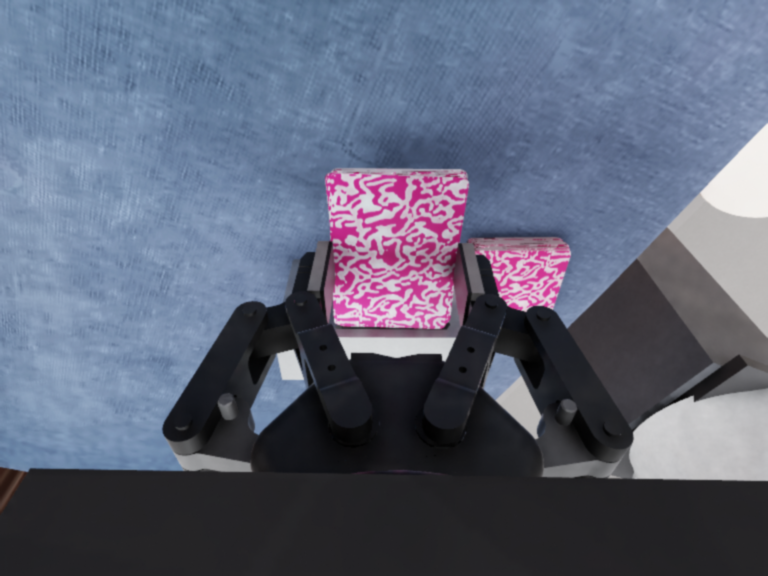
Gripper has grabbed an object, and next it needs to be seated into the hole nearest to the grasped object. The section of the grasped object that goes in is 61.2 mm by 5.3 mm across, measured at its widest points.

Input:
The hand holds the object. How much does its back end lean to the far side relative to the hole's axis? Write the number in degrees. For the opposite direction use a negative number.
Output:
0
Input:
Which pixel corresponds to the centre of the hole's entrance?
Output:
[392, 325]
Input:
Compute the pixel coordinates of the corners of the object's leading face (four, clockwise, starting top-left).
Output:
[340, 321], [444, 322], [445, 329], [340, 328]
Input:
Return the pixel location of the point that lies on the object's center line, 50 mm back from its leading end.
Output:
[394, 248]
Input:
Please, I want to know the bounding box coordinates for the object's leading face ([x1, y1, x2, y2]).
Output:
[340, 321, 445, 329]
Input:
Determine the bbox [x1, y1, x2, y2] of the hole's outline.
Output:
[334, 321, 450, 329]
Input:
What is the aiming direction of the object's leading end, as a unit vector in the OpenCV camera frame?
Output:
[-0.01, 0.76, 0.65]
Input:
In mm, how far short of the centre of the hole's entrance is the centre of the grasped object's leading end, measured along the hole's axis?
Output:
0.7 mm
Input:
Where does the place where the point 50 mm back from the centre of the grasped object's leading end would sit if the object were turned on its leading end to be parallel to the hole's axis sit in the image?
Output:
[395, 247]
